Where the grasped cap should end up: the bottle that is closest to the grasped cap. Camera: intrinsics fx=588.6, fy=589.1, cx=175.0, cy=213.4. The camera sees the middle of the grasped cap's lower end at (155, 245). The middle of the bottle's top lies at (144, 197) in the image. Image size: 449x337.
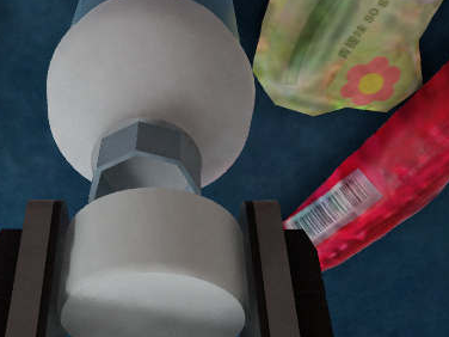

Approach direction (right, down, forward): [0.01, -0.65, 0.76]
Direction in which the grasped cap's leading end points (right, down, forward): [0.00, -0.78, 0.63]
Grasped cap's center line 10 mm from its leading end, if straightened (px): (153, 281)
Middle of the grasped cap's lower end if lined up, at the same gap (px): (136, 297)
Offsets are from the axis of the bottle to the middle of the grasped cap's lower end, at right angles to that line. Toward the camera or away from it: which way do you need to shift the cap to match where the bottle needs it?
Away
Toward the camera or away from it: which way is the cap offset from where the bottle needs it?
Toward
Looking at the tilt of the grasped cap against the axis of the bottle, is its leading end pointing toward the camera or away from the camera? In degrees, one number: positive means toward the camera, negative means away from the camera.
11
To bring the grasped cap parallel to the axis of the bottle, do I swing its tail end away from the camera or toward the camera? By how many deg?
11° toward
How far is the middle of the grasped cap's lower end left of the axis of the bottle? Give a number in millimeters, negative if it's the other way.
-3.2
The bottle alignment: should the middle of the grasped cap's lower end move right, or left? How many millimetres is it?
3.2 mm left
